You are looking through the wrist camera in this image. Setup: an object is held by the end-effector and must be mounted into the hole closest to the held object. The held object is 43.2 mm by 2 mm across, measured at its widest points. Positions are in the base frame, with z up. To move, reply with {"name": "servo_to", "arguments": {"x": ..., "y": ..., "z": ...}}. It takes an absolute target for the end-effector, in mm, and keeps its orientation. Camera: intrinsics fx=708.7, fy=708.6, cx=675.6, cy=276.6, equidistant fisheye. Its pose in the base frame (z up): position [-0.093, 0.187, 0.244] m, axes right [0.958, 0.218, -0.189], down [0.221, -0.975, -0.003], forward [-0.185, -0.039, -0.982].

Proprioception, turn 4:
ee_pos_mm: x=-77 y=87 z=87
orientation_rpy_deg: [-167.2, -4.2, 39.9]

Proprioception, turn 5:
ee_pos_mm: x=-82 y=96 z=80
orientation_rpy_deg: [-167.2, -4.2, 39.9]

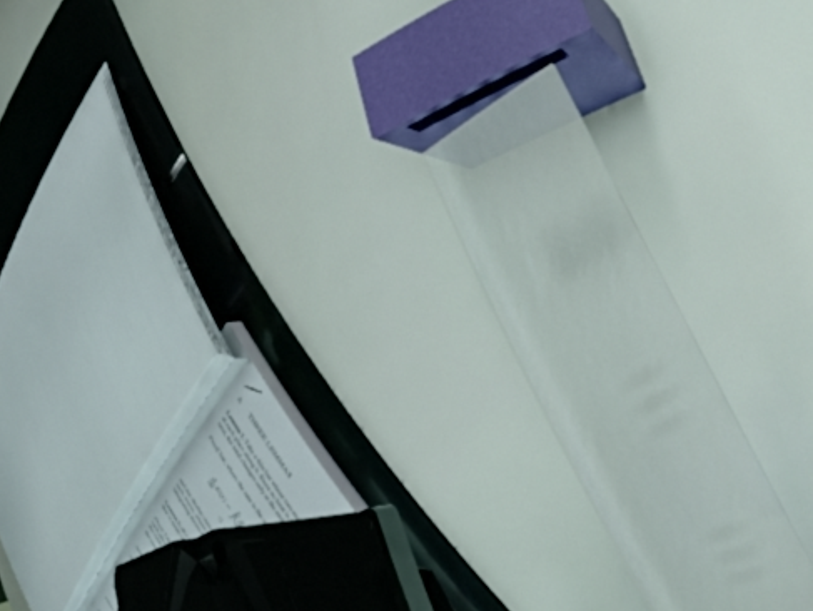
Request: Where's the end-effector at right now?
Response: x=-82 y=96 z=80

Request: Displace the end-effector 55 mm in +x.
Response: {"name": "servo_to", "arguments": {"x": -27, "y": 96, "z": 80}}

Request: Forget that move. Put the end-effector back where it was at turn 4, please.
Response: {"name": "servo_to", "arguments": {"x": -77, "y": 87, "z": 87}}
